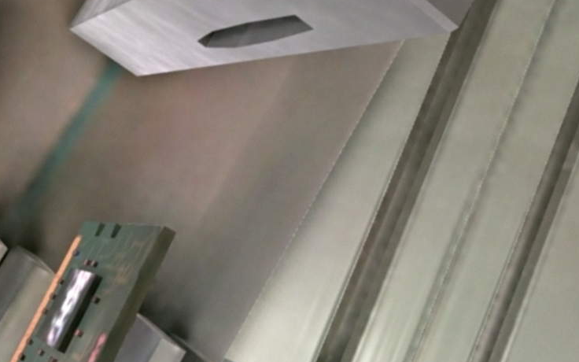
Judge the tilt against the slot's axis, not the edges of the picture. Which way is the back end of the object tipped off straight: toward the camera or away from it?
The back end is tipped toward the camera.

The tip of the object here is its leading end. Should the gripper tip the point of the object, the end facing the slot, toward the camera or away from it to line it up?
Toward the camera

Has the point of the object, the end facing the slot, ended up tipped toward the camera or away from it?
Away from it

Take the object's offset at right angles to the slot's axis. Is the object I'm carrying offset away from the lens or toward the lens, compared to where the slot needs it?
It's offset away from the lens.

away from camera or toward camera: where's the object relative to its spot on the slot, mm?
away from camera, 4.2 mm

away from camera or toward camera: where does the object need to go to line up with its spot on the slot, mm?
toward camera, 4.2 mm

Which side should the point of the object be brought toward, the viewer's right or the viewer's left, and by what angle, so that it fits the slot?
The viewer's right, 4°

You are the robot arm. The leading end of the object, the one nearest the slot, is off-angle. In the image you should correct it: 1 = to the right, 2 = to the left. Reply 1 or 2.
1

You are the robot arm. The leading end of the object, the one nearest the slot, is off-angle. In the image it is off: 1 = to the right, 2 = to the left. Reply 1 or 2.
2

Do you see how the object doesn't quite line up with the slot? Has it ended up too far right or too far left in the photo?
It's ended up too far left.
